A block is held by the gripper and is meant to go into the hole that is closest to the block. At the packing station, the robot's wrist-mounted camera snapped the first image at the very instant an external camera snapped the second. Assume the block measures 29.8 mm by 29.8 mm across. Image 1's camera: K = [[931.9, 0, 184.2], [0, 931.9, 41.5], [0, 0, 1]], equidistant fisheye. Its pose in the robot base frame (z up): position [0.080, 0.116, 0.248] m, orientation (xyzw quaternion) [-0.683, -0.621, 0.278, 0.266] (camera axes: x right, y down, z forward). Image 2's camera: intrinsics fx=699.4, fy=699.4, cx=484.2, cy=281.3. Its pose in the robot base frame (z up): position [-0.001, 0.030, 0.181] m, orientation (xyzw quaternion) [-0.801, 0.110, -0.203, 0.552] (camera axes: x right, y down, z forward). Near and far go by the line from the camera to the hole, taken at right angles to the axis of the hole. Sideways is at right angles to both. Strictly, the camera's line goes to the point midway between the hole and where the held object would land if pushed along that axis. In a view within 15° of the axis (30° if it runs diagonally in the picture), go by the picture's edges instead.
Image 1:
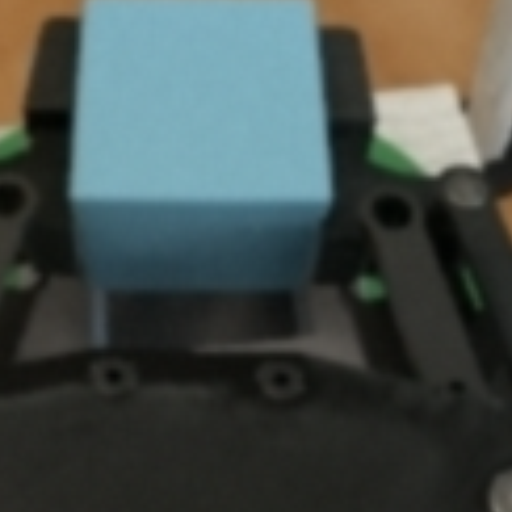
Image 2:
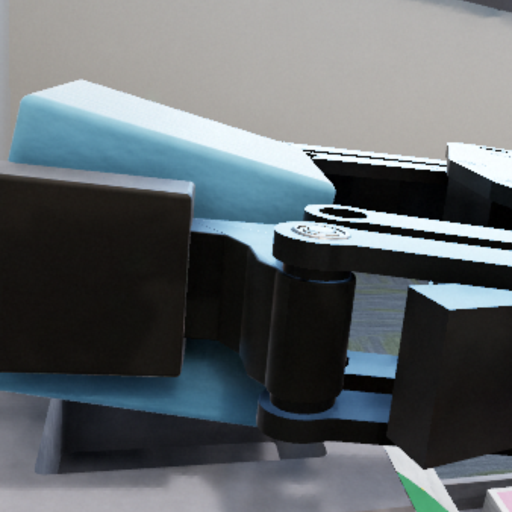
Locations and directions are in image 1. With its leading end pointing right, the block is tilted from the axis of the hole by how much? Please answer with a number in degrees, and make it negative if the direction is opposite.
-3
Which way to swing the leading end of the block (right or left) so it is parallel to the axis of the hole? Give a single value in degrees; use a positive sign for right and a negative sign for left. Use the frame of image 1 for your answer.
3
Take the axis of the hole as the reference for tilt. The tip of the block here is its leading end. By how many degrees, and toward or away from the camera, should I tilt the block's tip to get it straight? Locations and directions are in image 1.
10 degrees, toward the camera.
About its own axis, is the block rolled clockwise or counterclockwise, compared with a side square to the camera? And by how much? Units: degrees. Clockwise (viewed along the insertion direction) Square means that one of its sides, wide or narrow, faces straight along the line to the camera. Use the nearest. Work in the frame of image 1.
3° counterclockwise
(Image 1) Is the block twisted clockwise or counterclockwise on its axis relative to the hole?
clockwise
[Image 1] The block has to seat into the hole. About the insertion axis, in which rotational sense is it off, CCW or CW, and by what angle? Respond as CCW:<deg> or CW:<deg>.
CW:4
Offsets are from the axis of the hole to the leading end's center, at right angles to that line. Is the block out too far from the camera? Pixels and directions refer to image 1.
Yes
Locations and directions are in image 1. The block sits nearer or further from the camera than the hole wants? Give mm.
Further, 6.4 mm.
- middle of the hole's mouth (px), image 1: (195, 255)
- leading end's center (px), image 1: (194, 197)
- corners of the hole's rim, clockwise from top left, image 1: (90, 180), (285, 163), (315, 336), (93, 356)
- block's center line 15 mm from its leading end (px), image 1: (197, 148)
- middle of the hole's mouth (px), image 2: (187, 396)
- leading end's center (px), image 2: (135, 356)
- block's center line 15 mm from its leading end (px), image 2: (165, 244)
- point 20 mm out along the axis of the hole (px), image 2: (199, 253)
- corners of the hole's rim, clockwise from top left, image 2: (63, 344), (287, 345), (328, 456), (32, 475)
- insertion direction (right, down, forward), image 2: [-0.20, 0.93, 0.31]
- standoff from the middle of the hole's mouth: 0.0057 m
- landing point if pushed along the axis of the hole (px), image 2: (133, 395)
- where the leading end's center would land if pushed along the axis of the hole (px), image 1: (195, 219)
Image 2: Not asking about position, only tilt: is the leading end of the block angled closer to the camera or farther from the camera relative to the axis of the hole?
closer
